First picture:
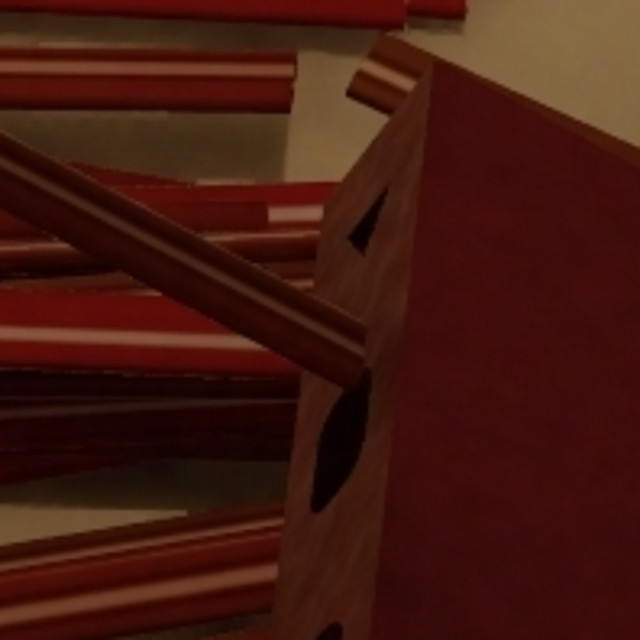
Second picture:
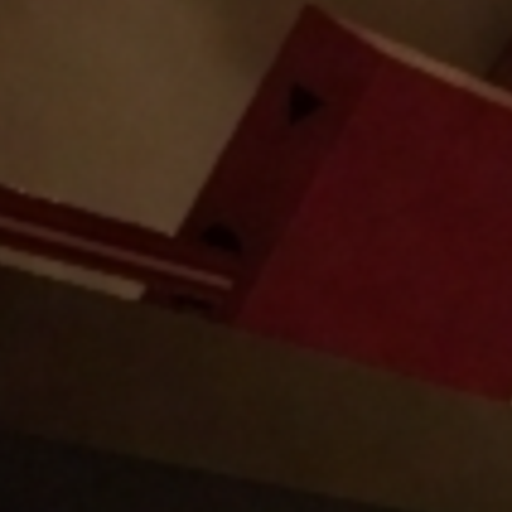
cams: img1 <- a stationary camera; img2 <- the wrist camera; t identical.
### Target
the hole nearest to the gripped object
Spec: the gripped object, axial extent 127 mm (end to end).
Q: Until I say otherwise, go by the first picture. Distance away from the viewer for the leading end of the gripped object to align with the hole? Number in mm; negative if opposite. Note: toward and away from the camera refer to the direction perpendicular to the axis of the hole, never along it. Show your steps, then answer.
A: The first picture: leading end at (357, 357), hole at (341, 440)
The second picture: leading end at (229, 279), hole at (207, 270)
Let g be the gap along the axis, d the offset away from the first picture's camera, and s the offset downward in the first picture
s ≈ -4.9 mm
In the first picture it looks 1.4 mm out along the axis: 0.96 g + 0.27 d = 1.4
In the second picture it looks 0.3 mm across the axis (down is positive): -0.96 d + 0.27 s = 0.3
Solving: g = 1.9 mm, d = -1.7 mm
Answer: 1.7
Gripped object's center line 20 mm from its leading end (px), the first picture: (72, 207)
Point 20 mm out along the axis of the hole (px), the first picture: (56, 291)
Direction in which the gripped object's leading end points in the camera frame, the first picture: [0.86, 0.45, 0.23]
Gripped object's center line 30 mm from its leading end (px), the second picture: (37, 226)
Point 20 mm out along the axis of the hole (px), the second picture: (85, 234)
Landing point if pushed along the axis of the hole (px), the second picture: (240, 282)
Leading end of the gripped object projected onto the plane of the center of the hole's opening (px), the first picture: (385, 372)
